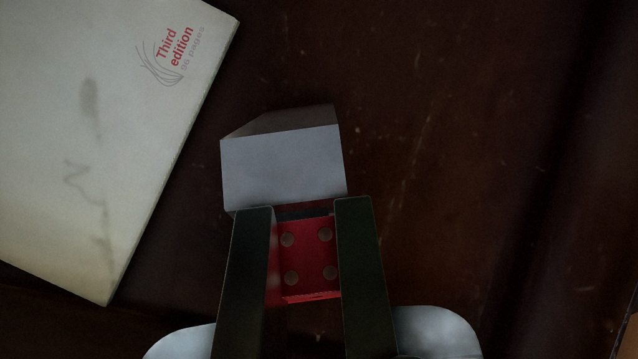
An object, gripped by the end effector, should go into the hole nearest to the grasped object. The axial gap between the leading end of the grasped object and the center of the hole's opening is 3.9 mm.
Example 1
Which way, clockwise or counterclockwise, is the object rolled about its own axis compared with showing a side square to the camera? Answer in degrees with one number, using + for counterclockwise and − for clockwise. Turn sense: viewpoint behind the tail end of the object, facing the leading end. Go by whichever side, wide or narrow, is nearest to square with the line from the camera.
4
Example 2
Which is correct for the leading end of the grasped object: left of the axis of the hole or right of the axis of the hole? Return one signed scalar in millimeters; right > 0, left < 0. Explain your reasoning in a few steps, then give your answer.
Leading end at (307, 226), hole at (294, 219)
Gap along the axis ≈ 3.9 mm
Pushed straight in, it lands at (305, 208)
Its miss has a component of 12.3 px right
Scale that way ≈ 4.53 px/mm
Offset = 12.3 / 4.53 = 2.7 mm
Answer: 2.7
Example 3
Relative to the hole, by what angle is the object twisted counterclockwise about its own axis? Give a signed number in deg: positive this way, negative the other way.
1
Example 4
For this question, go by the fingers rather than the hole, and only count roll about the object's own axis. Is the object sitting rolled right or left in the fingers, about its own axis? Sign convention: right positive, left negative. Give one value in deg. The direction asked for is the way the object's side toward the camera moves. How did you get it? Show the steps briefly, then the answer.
Across its leading end, its midline runs from (273, 231) to (342, 221)
Square in the fingers, that would run from (273, 231) to (342, 221)
So it's rolled about 0°
Answer: 0
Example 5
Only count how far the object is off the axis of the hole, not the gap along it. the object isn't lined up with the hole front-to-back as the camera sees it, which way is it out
forward, toward the camera
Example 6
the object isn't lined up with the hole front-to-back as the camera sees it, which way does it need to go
back, away from the camera
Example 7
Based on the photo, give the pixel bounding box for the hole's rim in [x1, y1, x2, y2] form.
[253, 206, 330, 231]
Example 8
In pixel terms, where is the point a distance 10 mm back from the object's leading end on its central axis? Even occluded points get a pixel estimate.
(313, 273)
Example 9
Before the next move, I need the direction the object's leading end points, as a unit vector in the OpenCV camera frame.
[-0.12, -0.95, 0.30]
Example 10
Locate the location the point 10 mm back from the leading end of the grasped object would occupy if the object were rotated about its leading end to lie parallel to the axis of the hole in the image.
(312, 273)
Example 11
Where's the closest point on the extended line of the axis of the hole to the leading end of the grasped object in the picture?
(296, 236)
